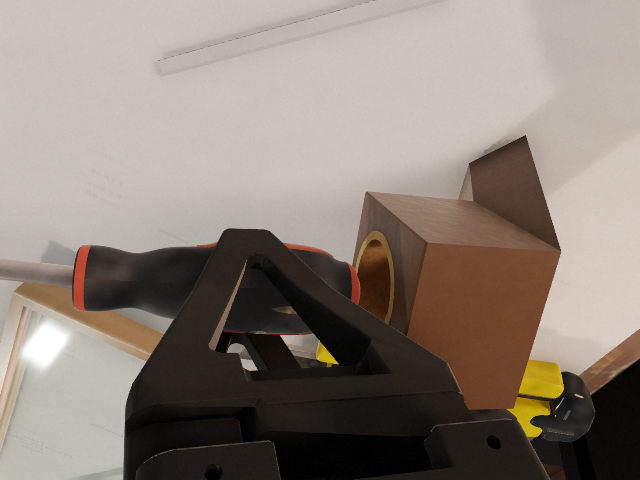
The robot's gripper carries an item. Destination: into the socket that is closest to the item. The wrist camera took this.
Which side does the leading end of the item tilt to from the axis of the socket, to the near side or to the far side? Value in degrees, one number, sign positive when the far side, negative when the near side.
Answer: -1

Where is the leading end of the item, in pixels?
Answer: [357, 293]

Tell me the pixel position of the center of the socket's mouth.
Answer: [371, 287]

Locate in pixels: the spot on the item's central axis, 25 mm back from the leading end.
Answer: [282, 287]

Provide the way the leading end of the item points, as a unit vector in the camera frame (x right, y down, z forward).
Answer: [0.96, 0.10, 0.25]

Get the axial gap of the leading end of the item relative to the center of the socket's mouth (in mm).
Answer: 4.1

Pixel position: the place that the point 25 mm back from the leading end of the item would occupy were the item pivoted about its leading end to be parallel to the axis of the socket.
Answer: [282, 290]

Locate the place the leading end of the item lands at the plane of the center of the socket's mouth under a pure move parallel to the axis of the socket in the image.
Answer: [368, 294]
